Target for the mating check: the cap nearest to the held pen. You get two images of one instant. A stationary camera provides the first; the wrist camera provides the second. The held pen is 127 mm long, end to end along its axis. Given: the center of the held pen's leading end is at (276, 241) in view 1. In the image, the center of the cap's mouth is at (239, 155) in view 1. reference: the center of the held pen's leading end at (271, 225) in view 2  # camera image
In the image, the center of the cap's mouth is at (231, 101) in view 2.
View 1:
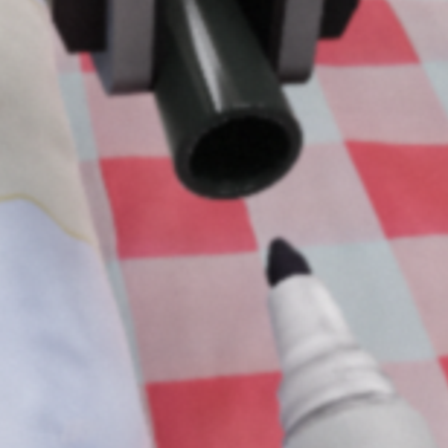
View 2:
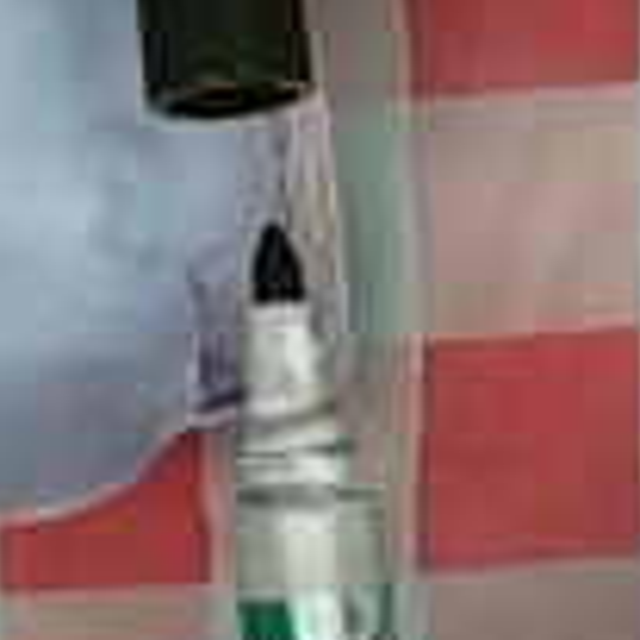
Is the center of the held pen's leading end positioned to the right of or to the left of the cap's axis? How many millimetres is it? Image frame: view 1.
0 mm

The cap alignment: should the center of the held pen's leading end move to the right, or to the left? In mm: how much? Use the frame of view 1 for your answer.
0 mm

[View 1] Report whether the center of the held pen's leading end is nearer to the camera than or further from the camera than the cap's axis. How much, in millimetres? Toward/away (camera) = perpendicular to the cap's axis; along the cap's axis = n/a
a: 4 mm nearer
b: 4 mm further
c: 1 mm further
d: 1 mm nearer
b

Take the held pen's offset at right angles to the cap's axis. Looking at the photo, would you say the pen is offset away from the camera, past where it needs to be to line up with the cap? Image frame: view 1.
Yes

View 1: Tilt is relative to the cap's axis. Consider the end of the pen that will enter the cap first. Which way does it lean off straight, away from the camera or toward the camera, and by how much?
Toward the camera, 2°

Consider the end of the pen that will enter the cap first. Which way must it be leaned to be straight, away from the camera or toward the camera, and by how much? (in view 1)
Away from the camera, 2°
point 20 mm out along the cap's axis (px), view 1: (288, 281)
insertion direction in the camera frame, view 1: [-0.23, -0.67, 0.71]
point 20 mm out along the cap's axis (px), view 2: (256, 319)
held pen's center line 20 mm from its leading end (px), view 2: (295, 433)
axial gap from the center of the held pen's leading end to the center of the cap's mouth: 11 mm
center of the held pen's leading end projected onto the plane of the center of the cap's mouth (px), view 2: (257, 106)
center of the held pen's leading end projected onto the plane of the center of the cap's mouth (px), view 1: (251, 175)

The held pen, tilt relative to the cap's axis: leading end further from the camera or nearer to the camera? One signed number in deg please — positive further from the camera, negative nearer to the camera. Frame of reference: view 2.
-2
